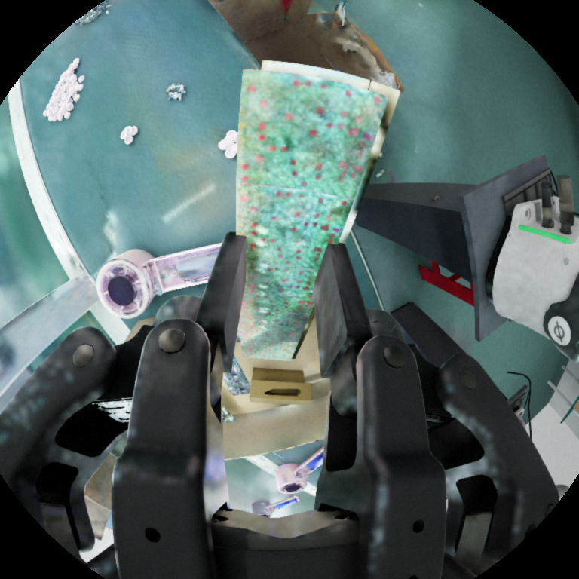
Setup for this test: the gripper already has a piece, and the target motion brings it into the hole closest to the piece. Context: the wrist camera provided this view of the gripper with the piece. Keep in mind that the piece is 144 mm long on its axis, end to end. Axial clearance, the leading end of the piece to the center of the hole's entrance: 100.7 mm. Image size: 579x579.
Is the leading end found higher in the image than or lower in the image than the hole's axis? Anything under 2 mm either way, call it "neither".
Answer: neither

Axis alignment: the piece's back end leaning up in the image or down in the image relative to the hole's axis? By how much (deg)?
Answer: Up, 1 degree

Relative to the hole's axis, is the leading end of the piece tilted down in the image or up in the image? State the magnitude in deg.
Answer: Down, 1 degree

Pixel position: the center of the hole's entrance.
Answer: (282, 391)

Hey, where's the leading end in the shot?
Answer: (268, 356)

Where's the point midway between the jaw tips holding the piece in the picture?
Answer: (283, 258)

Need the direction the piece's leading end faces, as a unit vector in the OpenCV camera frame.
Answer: [-0.14, 0.61, 0.78]

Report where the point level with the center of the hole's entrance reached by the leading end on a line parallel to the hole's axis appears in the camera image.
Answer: (263, 389)

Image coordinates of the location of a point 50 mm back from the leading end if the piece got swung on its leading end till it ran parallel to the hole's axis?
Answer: (275, 318)
